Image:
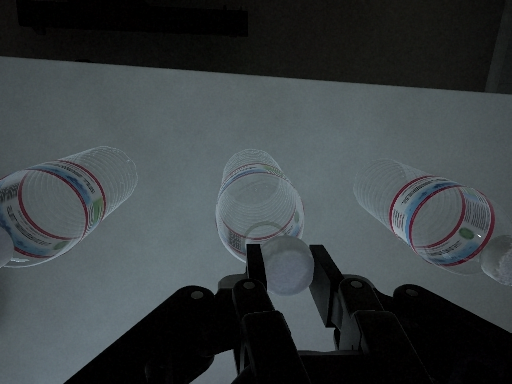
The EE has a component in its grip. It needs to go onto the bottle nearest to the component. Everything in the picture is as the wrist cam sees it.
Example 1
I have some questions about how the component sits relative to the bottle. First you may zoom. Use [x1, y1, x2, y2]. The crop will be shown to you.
[230, 190, 350, 310]
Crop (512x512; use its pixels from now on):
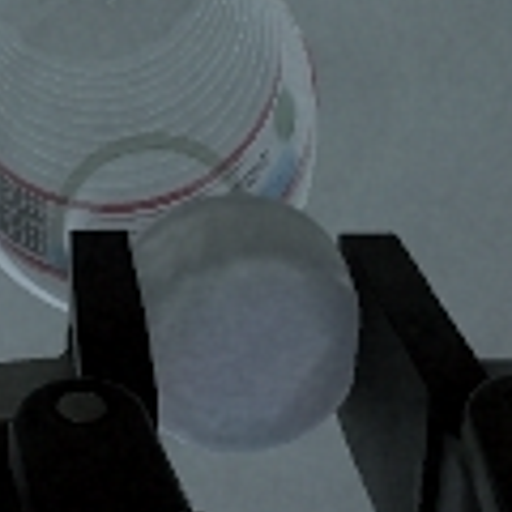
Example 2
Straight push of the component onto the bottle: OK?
Not yet. Move the component 7.4 mm to the left. Then slide it straight on.
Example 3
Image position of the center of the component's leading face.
[230, 300]
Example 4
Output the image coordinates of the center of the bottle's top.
[159, 265]
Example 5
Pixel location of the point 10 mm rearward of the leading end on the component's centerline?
[242, 345]
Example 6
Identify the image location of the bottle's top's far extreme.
[179, 341]
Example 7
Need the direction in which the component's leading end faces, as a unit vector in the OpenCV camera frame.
[-0.05, -0.30, 0.95]
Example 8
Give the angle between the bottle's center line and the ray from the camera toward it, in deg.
26.5 degrees
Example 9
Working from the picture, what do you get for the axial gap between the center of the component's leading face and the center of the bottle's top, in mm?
14.6 mm
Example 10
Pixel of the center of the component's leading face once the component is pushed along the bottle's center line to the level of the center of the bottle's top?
[214, 247]
